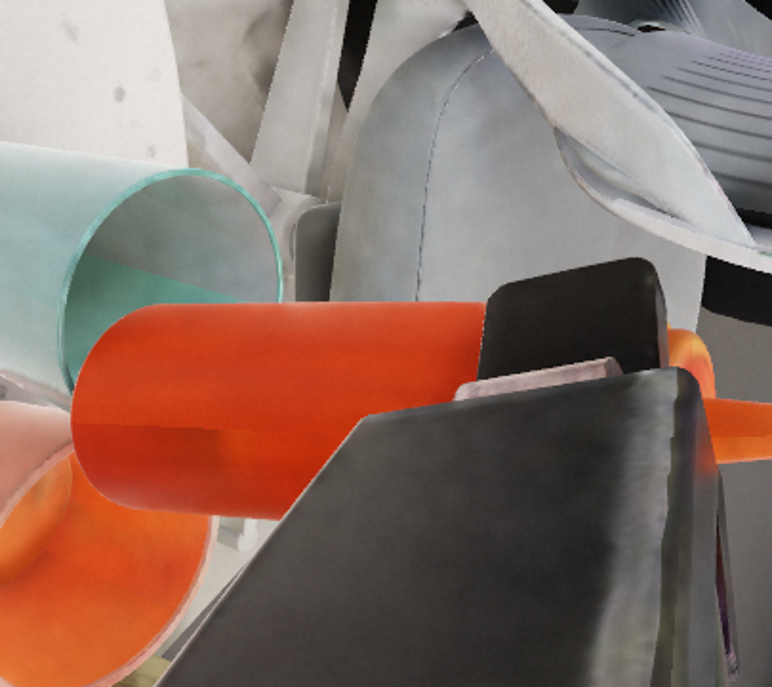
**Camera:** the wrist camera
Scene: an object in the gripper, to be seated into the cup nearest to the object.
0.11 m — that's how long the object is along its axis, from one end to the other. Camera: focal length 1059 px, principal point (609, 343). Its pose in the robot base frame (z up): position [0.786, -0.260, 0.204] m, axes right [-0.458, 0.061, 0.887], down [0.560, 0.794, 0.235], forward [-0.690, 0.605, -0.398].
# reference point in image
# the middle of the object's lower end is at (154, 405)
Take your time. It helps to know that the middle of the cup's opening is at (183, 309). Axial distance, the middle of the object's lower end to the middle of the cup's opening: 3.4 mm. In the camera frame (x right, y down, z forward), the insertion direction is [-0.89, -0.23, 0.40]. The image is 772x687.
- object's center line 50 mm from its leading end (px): (411, 441)
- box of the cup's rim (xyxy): [63, 175, 279, 439]
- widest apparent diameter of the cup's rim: 270 px
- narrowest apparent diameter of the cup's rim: 207 px
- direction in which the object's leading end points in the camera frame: [-0.92, -0.08, 0.38]
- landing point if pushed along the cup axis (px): (139, 400)
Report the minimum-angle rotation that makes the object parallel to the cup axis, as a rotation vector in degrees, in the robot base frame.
[-6, 7, 0]
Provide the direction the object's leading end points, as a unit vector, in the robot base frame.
[0.11, 0.11, -0.99]
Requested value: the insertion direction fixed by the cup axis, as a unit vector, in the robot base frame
[0.00, 0.00, -1.00]
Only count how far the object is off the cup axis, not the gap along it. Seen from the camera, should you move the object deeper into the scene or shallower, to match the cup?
Deeper
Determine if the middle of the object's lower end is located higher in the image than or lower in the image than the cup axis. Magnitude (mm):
lower, 16.6 mm
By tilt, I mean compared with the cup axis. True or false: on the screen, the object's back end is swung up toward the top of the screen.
True
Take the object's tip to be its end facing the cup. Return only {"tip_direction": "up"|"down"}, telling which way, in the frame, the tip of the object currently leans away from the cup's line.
{"tip_direction": "down"}
